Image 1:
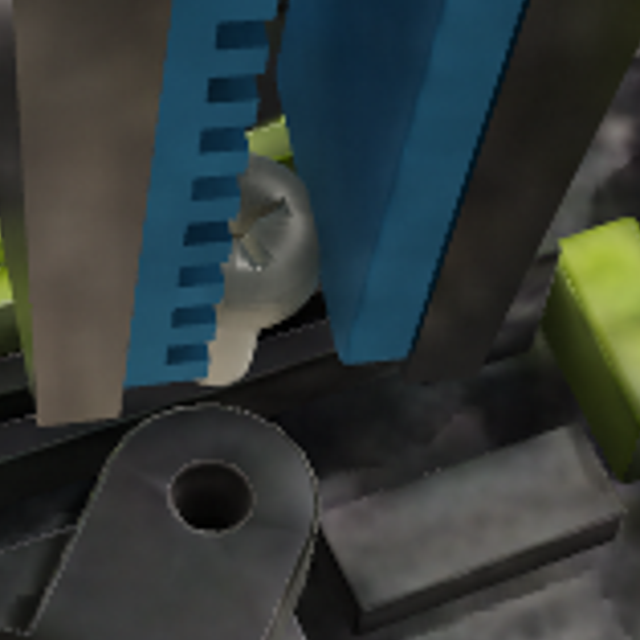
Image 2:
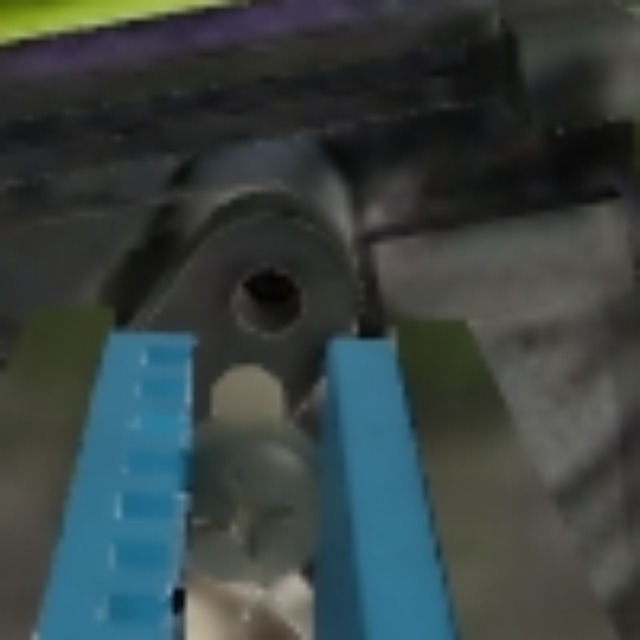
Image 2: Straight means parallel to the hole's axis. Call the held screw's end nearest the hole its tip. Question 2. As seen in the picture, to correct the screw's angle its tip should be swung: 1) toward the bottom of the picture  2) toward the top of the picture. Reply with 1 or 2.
1
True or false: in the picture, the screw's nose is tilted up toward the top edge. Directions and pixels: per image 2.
True
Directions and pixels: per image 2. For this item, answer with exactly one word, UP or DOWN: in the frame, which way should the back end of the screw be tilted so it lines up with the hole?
UP
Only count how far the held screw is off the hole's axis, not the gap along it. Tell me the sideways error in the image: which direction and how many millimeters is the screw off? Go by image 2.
Left, 1.0 mm
